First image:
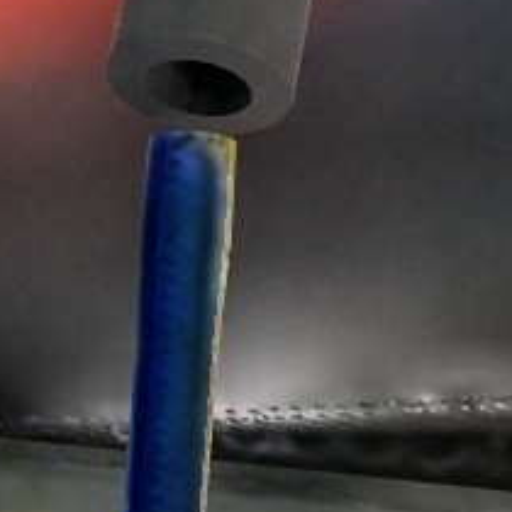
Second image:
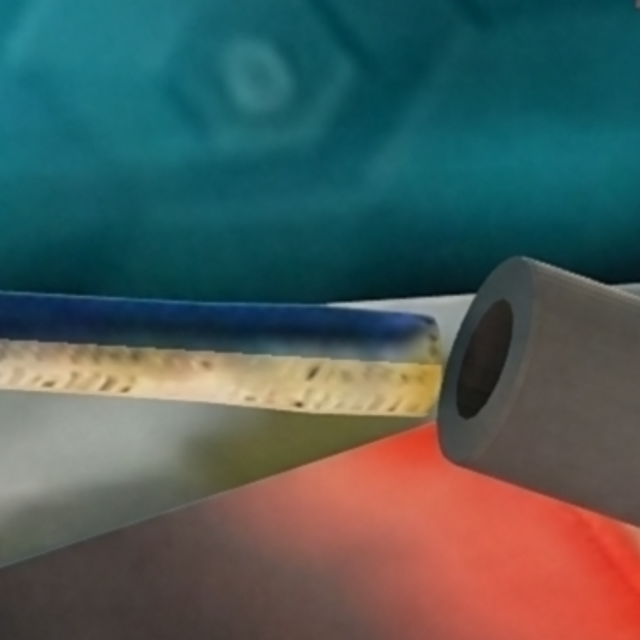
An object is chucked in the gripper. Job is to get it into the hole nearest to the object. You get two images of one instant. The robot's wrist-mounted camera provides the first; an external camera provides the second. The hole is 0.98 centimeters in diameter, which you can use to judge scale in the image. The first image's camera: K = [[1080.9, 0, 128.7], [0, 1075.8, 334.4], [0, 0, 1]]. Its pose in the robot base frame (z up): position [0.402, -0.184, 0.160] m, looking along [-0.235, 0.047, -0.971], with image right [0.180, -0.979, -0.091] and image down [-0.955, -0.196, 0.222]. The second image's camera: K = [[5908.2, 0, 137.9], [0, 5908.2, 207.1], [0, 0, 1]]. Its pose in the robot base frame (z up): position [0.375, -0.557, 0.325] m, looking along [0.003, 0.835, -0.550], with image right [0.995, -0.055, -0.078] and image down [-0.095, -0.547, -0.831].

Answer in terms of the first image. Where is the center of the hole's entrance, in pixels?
[198, 89]

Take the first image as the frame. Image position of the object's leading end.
[192, 140]

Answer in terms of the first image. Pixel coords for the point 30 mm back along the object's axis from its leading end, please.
[167, 470]

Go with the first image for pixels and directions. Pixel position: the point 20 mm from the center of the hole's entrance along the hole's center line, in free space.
[154, 296]

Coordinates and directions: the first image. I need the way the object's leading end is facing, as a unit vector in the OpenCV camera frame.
[0.08, -1.00, 0.04]

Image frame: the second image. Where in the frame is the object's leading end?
[426, 365]

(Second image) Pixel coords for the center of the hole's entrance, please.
[484, 359]

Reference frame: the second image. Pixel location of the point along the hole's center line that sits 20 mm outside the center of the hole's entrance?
[251, 278]

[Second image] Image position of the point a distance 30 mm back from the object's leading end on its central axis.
[52, 342]

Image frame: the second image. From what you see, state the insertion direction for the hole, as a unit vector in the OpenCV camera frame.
[0.91, 0.32, 0.27]

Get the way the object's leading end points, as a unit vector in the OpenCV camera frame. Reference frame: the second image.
[0.97, 0.06, 0.25]

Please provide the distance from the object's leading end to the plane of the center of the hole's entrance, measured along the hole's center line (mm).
4 mm

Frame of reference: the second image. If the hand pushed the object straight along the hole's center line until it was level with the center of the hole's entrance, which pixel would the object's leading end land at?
[473, 381]

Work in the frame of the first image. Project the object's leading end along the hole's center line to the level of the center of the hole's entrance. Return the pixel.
[201, 100]

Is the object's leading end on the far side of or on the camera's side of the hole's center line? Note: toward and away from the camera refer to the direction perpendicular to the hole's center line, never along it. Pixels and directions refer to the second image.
Far side

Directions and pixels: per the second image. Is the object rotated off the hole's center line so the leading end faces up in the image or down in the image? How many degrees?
Up, 15 deg

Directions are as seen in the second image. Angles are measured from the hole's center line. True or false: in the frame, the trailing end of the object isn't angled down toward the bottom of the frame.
False

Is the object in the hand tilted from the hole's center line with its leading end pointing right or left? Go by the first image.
Left
